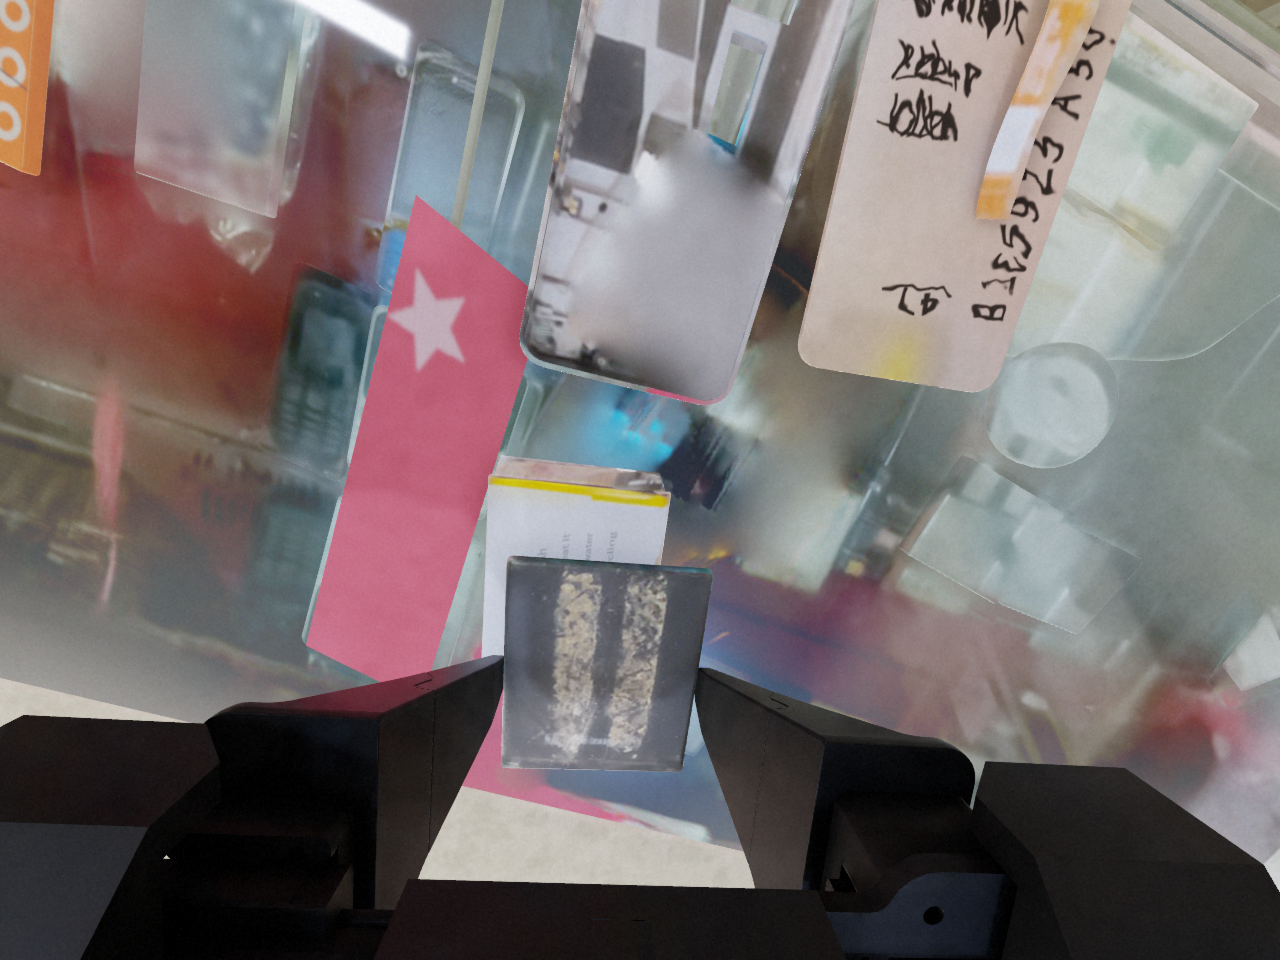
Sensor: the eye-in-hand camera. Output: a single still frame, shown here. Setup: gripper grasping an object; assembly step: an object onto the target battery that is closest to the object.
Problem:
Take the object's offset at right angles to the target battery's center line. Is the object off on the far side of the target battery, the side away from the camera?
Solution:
Yes

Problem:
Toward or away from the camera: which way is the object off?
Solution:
Away from the camera

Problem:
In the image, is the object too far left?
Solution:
No

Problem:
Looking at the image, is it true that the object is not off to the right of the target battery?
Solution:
No
